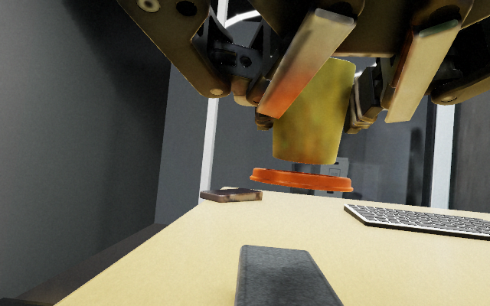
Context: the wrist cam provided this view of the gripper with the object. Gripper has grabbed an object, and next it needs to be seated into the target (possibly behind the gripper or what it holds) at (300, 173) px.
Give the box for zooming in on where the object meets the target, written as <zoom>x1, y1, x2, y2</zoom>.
<zoom>240, 30, 400, 190</zoom>
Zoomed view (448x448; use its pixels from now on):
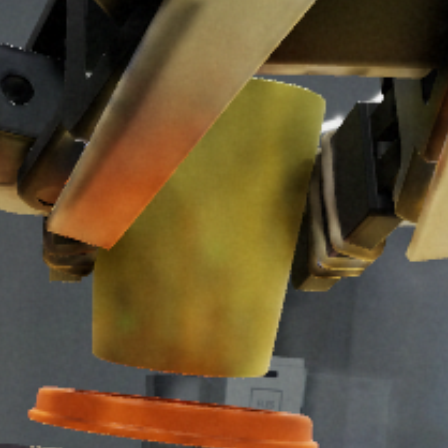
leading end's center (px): (177, 363)
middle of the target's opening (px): (171, 401)
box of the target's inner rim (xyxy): [67, 391, 282, 413]
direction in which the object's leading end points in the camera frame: [-0.09, 0.99, 0.10]
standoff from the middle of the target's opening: 7.7 mm
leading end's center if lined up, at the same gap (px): (174, 360)
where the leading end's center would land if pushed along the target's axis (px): (174, 400)

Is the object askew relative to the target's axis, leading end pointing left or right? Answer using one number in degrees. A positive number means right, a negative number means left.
-1

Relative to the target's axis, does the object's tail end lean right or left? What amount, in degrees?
right, 1°

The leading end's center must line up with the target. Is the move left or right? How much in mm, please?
left, 0.6 mm

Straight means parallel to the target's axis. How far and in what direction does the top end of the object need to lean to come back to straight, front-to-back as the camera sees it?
8° away from the camera
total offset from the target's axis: 19.3 mm
